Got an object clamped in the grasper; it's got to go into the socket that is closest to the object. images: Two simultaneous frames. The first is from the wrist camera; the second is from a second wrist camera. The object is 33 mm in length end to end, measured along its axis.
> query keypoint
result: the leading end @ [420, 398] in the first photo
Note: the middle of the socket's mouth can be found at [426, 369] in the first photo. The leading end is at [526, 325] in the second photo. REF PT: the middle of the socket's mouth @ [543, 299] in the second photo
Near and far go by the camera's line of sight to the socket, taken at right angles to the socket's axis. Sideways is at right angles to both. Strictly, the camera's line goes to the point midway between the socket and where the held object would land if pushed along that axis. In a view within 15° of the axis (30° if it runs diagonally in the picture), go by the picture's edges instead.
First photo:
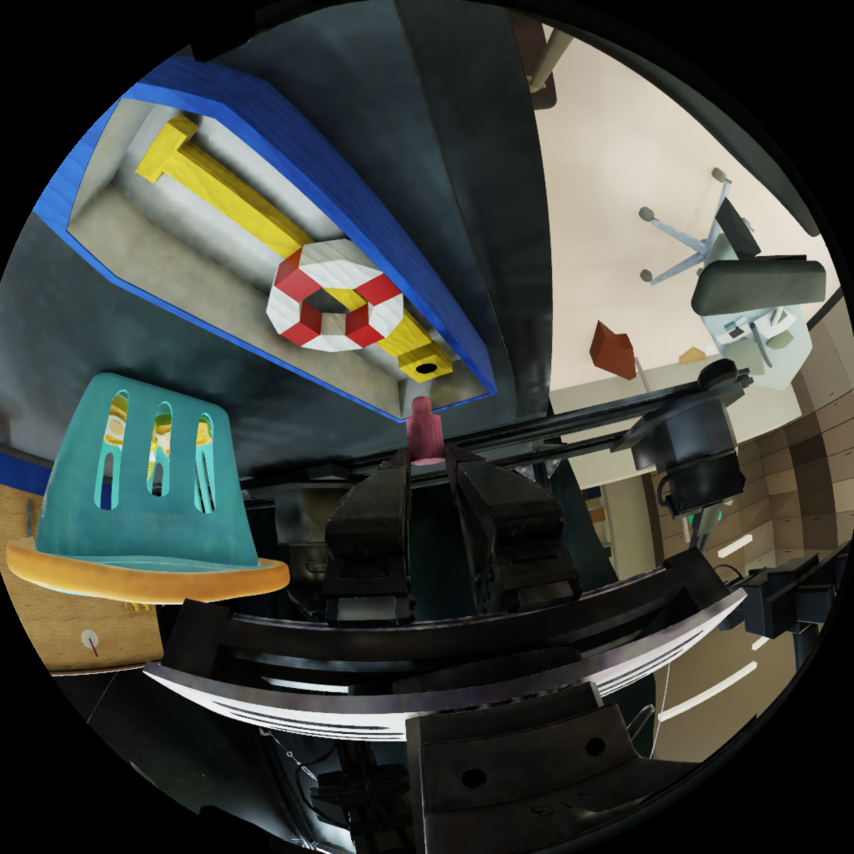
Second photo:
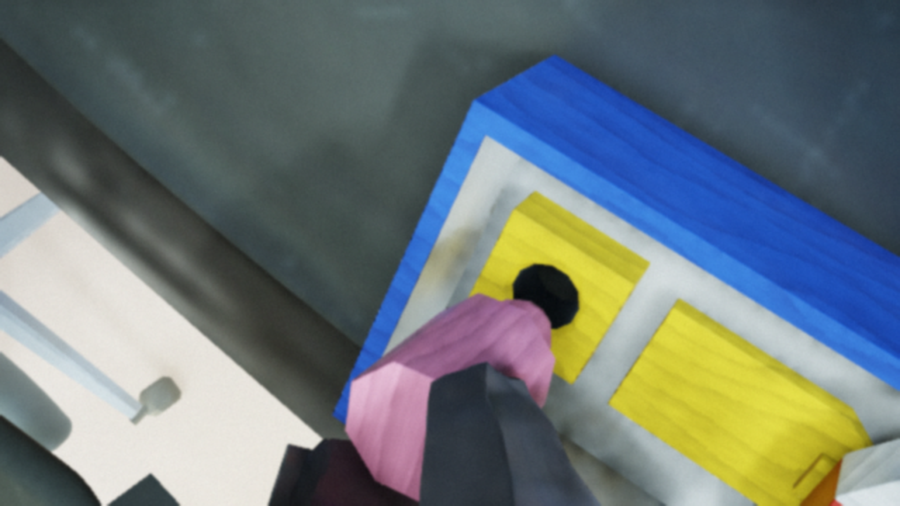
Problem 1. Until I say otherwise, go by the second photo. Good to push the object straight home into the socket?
Not yet. Swing the object's rear end 3° to the right, pivoting on its leading end. Shift the object 0.7 mm to the left and 5.2 mm away from the viewer. Then guide it straight in.
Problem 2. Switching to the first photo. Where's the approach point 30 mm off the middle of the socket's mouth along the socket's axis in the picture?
[434, 422]
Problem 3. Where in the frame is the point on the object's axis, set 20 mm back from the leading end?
[424, 436]
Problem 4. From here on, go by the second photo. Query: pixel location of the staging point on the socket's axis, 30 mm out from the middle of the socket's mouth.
[461, 390]
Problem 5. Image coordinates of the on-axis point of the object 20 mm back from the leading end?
[461, 386]
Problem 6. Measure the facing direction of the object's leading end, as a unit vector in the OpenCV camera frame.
[0.47, -0.32, 0.82]
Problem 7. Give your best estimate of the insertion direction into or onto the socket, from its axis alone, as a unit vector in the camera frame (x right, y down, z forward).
[0.44, -0.37, 0.82]
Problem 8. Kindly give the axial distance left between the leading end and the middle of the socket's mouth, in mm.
16.1
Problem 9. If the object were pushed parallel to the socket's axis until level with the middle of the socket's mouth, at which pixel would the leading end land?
[565, 281]
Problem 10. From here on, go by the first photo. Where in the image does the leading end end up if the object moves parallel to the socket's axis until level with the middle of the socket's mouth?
[417, 371]
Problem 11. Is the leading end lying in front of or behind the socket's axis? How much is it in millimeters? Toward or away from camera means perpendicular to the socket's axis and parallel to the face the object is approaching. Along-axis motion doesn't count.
0.6 mm behind
